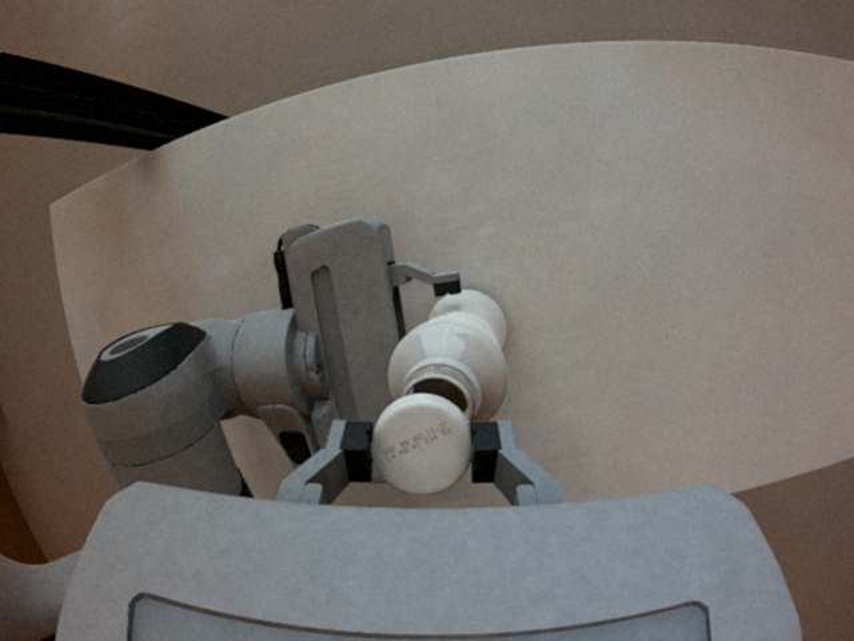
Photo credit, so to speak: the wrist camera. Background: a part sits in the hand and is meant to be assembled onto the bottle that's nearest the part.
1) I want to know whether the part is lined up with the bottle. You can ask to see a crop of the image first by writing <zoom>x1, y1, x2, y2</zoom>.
<zoom>350, 310, 520, 480</zoom>
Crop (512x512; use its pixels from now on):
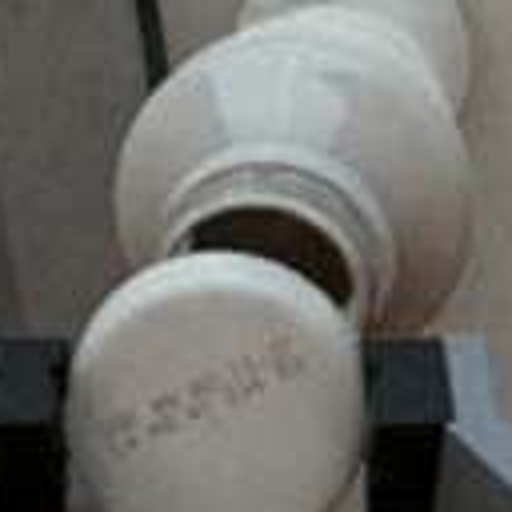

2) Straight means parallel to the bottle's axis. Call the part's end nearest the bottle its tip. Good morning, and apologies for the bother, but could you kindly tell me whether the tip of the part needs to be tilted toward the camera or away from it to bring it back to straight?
Toward

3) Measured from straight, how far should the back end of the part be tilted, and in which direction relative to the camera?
12°, away from the camera

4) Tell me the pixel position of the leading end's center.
(218,395)

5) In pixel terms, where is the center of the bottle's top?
(258,299)

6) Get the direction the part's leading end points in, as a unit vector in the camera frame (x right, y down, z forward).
[0.02, -0.03, 1.00]

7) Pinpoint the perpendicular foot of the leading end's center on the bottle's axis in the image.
(220,396)

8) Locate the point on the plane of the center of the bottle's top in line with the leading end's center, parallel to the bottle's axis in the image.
(257,298)

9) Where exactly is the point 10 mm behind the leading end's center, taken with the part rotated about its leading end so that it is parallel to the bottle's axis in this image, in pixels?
(204,431)
